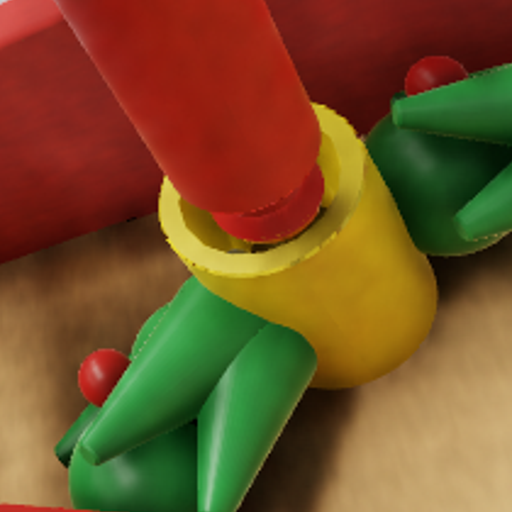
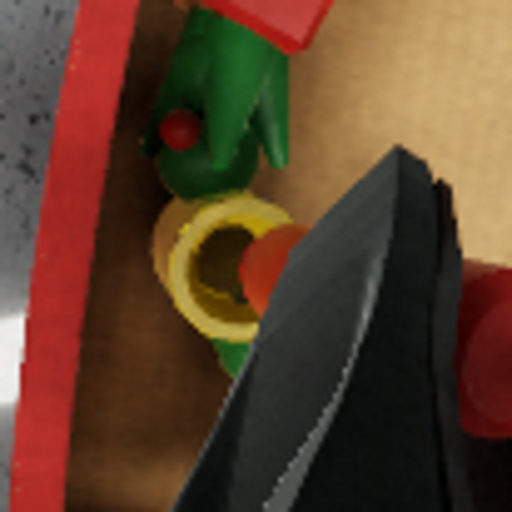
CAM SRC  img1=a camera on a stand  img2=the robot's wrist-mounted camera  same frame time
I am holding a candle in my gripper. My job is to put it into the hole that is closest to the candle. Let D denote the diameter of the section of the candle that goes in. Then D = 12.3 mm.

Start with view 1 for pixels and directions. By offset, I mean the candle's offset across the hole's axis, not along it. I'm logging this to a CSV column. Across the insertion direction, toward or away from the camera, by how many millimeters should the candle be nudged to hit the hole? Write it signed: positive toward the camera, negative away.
-5.0
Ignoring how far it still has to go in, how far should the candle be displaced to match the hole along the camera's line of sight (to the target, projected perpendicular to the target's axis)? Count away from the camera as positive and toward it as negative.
+5.0 mm
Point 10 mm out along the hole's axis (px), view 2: [253, 281]
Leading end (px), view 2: [273, 268]
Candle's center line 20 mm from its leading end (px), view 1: [210, 90]
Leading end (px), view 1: [270, 199]
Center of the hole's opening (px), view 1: [257, 182]
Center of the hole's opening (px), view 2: [241, 270]
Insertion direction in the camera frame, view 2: [-0.40, -0.19, 0.90]
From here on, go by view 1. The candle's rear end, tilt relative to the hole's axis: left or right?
Right
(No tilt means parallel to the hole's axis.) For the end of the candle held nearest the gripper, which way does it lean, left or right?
right
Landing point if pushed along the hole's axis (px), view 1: [278, 211]
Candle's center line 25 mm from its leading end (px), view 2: [324, 286]
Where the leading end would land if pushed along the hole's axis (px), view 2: [270, 265]
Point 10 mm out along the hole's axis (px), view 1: [222, 131]
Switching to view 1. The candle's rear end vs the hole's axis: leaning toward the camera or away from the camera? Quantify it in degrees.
3 deg toward
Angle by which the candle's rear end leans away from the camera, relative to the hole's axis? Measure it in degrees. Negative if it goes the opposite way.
-3
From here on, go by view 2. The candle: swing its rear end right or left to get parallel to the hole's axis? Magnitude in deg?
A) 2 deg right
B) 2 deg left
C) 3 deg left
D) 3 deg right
C
